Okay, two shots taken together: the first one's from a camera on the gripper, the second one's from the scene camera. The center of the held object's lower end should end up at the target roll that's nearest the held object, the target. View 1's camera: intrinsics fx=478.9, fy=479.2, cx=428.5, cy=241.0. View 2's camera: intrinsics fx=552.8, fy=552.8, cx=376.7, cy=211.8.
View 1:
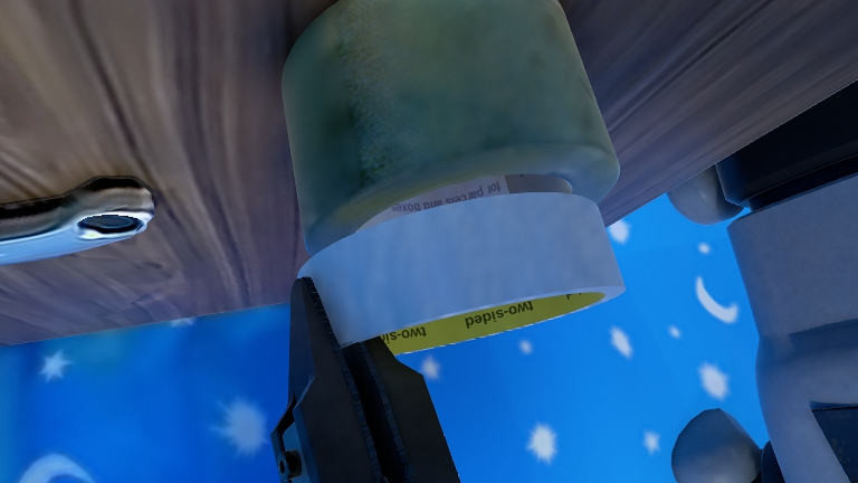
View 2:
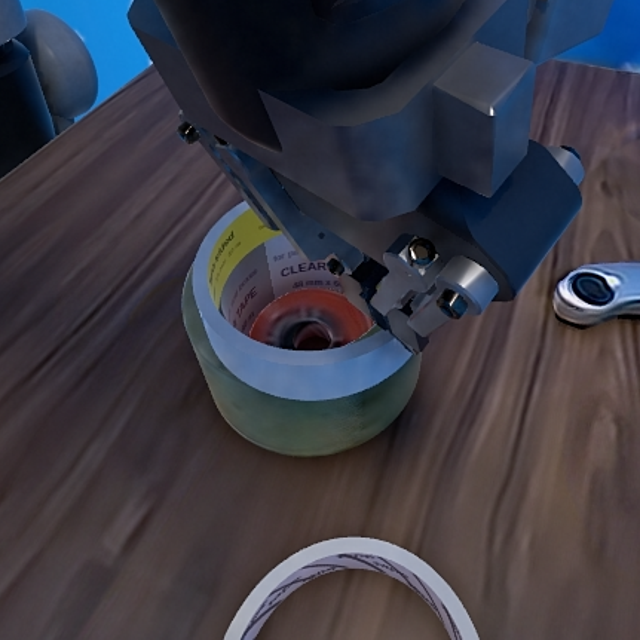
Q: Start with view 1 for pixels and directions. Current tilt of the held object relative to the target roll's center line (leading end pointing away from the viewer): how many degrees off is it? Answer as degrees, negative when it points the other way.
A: 0.2
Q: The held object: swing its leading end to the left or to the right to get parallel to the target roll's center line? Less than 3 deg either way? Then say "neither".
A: neither
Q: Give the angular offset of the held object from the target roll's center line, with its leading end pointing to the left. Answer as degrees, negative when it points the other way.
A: -0.1
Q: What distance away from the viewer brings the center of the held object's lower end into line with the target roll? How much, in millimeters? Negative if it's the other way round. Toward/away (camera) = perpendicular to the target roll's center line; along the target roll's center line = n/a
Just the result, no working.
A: 23.1
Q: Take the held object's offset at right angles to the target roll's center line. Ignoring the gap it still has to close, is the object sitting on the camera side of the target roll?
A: Yes
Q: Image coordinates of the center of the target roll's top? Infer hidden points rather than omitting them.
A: (462, 225)
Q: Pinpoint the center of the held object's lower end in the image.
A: (449, 256)
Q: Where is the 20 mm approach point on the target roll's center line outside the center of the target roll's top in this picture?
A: (475, 276)
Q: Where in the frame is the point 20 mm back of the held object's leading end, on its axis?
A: (463, 317)
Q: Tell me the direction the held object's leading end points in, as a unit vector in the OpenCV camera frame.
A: [-0.21, -0.94, 0.28]
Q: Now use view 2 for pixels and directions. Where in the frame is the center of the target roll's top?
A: (307, 278)
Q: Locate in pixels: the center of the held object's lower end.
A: (319, 296)
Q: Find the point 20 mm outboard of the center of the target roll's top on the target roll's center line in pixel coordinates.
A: (304, 249)
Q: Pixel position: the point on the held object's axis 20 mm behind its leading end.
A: (316, 265)
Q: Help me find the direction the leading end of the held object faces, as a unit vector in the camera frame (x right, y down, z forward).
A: [-0.01, 0.72, 0.69]
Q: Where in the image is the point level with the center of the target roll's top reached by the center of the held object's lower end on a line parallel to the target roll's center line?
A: (321, 318)
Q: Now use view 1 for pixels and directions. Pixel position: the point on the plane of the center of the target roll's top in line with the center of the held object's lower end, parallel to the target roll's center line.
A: (438, 210)
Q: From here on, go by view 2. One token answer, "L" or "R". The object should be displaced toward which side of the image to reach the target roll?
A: L
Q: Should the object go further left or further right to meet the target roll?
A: left
